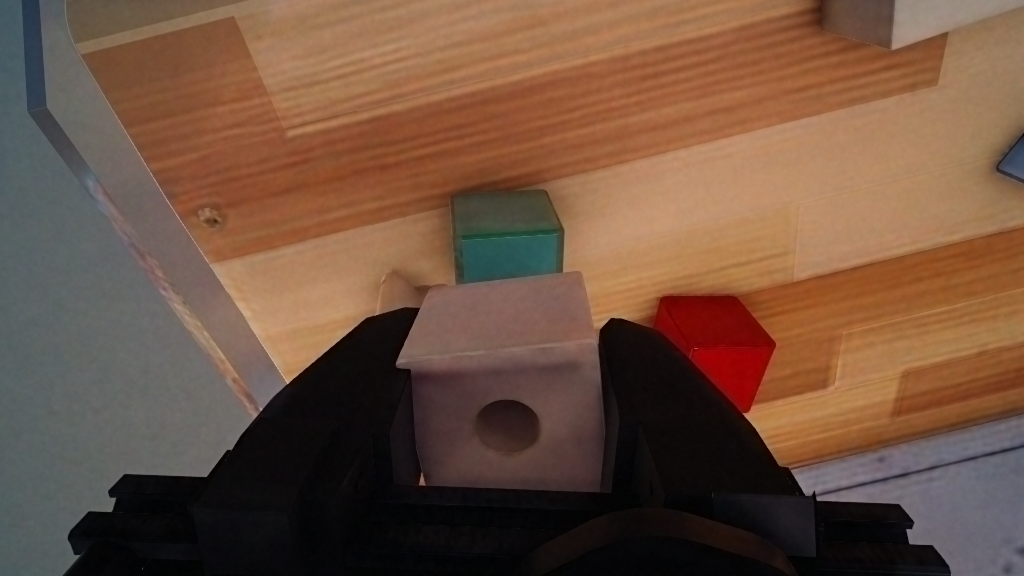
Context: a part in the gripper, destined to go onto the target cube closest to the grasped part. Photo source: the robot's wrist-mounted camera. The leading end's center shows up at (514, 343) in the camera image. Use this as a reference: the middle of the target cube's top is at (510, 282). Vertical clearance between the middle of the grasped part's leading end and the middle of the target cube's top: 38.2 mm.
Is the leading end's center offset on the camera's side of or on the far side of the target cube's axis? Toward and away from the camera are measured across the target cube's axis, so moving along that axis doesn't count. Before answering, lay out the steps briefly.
Leading end at (514, 343), target cube at (510, 282)
Gap along the axis ≈ 38.2 mm
Pushed straight on, it lands at (496, 252)
Its miss has a component of 32.2 px towards the camera
Scale that way ≈ 3.24 px/mm
Offset = 32.2 / 3.24 = 9.9 mm
Answer: Camera's side
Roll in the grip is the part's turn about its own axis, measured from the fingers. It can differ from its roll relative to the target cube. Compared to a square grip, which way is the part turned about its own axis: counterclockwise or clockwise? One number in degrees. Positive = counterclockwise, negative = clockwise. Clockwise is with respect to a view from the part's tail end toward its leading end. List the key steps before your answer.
Across its leading end, its midline runs from (440, 351) to (588, 335)
Square in the fingers, that would run from (439, 341) to (588, 346)
So it's rolled about 9° counterclockwise
Answer: 9
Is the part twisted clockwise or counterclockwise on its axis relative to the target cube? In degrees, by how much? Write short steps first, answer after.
Across its leading end, its midline runs from (440, 351) to (588, 335)
Matched to the target cube, that would run from (439, 343) to (589, 343)
So it's rolled about 7° counterclockwise
Answer: 7° counterclockwise
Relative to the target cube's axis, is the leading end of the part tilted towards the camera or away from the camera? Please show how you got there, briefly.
If it were straight, the part would be seen about 39° from end-on
It's seen about 29° from end-on
Its tail end leans 39 - 29 = 10° towards the camera, so its leading end points away from the camera
Answer: Away
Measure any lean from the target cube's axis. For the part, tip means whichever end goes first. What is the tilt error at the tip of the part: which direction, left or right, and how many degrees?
Right, 7°
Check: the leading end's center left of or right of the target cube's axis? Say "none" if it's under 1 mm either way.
Left
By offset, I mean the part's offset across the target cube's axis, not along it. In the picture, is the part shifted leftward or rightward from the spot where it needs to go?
It's shifted leftward.
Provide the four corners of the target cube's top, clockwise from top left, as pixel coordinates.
(452, 237), (565, 230), (561, 322), (460, 330)
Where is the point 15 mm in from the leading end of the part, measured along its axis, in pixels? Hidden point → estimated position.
(511, 384)
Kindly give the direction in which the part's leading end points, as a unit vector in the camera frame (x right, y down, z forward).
[0.04, -0.40, 0.92]
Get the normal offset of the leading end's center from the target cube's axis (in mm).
10.2
